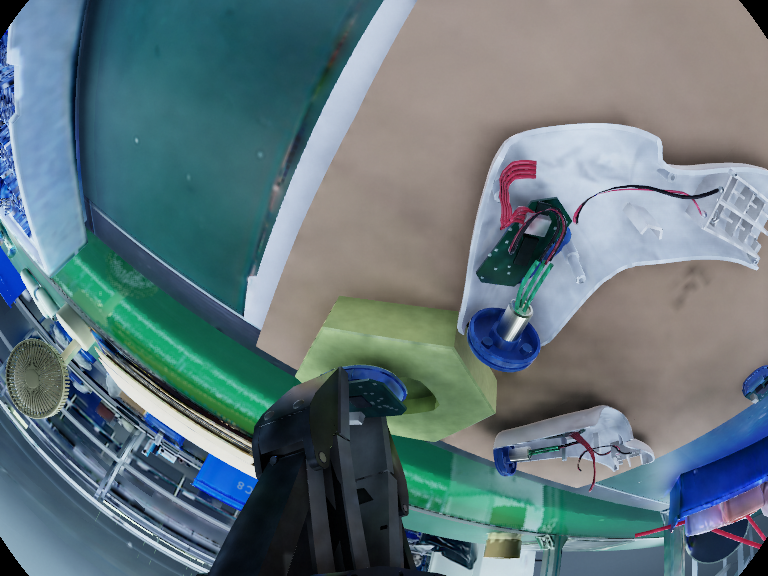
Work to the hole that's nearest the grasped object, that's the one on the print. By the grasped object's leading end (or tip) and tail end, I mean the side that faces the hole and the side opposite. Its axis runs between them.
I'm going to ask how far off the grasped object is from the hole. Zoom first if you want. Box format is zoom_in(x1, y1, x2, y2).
zoom_in(250, 260, 500, 510)
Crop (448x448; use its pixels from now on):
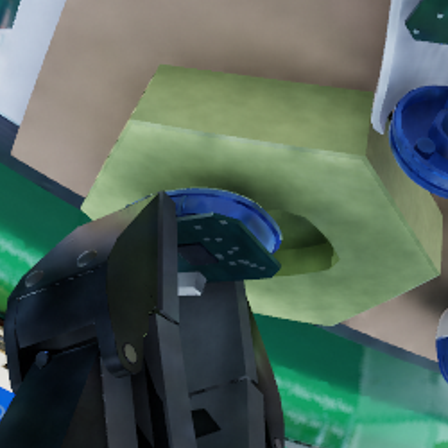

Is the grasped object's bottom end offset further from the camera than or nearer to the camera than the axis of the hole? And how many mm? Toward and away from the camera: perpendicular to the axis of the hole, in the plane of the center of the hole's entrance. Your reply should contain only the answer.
Nearer, 14.1 mm

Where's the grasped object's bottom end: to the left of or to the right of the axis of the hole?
Left
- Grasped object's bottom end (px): [198, 222]
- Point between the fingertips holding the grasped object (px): [164, 255]
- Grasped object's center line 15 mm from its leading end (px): [182, 267]
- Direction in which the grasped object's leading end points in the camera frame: [0.25, -0.61, 0.75]
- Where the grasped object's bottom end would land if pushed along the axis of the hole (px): [203, 208]
